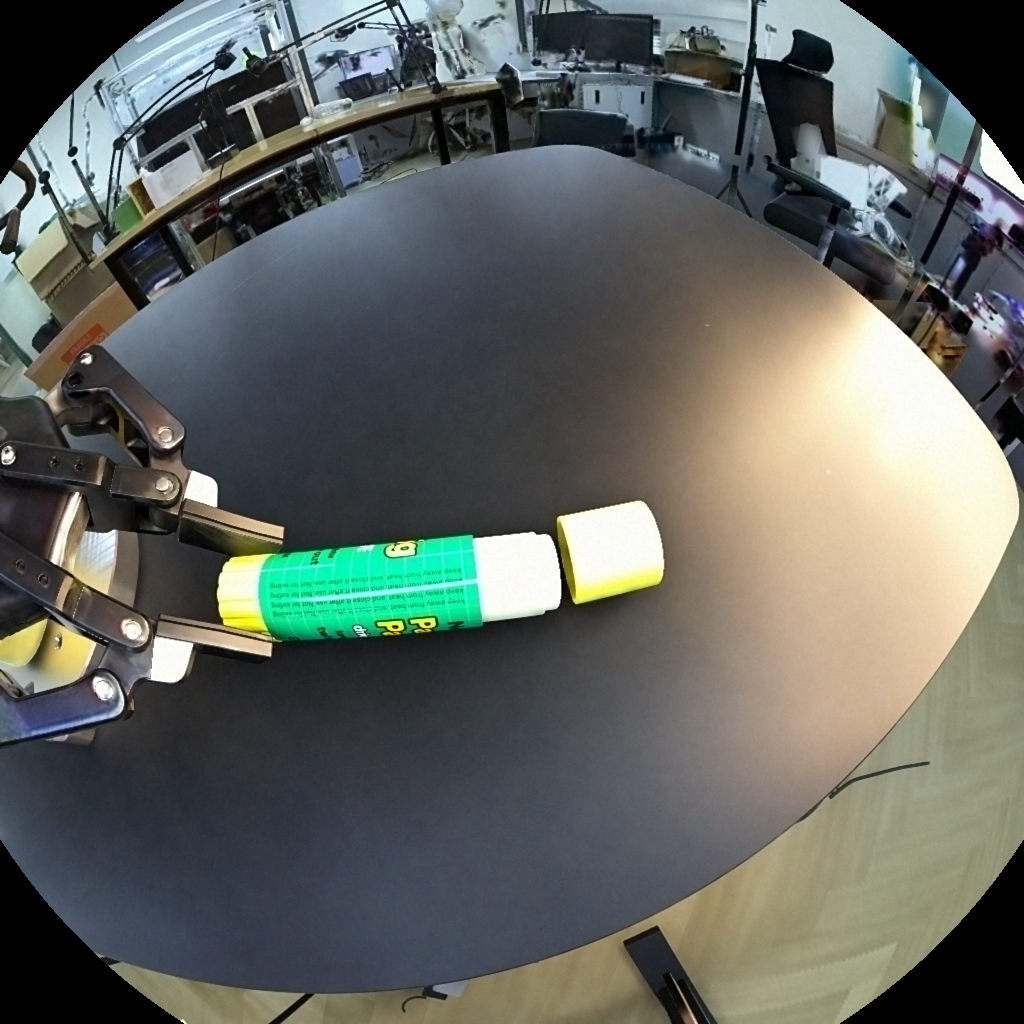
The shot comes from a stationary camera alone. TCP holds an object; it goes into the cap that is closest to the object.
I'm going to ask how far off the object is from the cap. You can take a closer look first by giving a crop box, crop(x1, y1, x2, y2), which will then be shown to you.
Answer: crop(280, 360, 680, 760)
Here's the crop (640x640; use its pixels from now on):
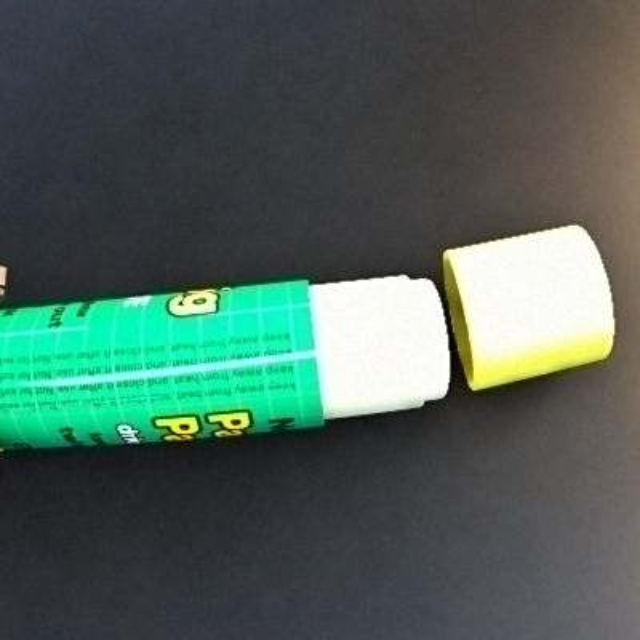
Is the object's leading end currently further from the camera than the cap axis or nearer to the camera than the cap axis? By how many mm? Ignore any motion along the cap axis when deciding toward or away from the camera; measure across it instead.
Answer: Hard to tell from this view: probably between 10.0 mm nearer and 3.0 mm further. A closer look or another angle would help.
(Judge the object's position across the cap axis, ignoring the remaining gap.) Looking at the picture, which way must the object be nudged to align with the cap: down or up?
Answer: Up
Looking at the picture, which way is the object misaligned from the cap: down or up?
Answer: Down
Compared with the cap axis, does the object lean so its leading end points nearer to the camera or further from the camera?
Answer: Further
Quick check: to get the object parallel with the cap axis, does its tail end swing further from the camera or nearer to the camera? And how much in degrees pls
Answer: Further, 7°
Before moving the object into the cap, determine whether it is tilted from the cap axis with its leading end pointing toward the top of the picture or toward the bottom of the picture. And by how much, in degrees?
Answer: Down, 4°
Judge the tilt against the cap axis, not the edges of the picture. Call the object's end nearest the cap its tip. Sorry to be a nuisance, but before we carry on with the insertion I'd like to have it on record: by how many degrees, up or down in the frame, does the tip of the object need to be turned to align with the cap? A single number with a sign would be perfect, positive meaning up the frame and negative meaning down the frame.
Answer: +4°
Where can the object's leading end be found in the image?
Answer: [435, 338]
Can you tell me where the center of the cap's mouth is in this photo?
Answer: [458, 321]
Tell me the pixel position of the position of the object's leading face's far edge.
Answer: [424, 339]
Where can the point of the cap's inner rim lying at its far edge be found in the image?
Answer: [452, 323]
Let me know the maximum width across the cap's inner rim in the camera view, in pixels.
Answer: 131 px
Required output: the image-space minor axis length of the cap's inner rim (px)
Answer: 14 px
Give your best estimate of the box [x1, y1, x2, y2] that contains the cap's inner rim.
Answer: [444, 257, 473, 385]
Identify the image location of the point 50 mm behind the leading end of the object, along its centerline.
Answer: [191, 365]
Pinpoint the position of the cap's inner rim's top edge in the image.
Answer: [444, 257]
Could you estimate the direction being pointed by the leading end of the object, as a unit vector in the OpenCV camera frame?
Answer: [0.99, -0.10, 0.12]
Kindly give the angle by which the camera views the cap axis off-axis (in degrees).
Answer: 84°
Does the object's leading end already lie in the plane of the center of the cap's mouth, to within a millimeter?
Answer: No
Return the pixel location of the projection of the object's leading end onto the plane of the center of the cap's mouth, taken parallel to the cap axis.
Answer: [462, 332]
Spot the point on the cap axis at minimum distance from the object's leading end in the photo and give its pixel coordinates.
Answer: [431, 326]
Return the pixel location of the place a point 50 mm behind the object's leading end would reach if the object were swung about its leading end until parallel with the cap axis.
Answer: [200, 383]
